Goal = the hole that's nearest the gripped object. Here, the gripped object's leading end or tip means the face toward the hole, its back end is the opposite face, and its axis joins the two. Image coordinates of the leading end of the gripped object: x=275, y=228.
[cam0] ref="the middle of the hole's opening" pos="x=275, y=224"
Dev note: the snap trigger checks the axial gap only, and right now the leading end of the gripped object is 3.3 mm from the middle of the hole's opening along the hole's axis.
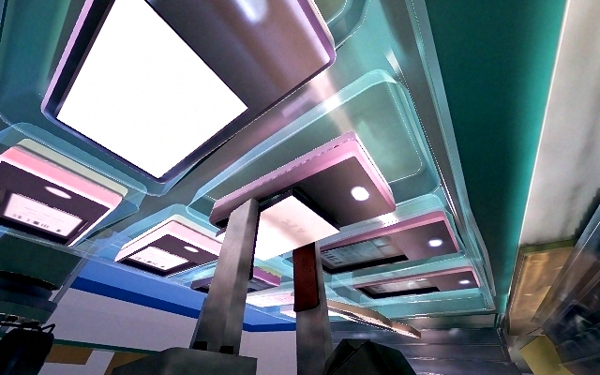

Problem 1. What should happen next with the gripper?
Twist the gripped object 5° clockwise, as seen from its back end. Then slide it straight in.

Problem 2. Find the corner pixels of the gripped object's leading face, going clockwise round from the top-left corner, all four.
x=216, y=231, x=292, y=188, x=339, y=225, x=264, y=255

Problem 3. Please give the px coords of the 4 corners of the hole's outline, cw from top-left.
x=213, y=223, x=299, y=185, x=341, y=225, x=260, y=249

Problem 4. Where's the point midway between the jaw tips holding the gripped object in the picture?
x=278, y=229

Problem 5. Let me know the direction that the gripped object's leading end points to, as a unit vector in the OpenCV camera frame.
[0.05, -0.73, 0.68]

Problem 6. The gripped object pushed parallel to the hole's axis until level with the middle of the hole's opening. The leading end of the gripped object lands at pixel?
x=276, y=224
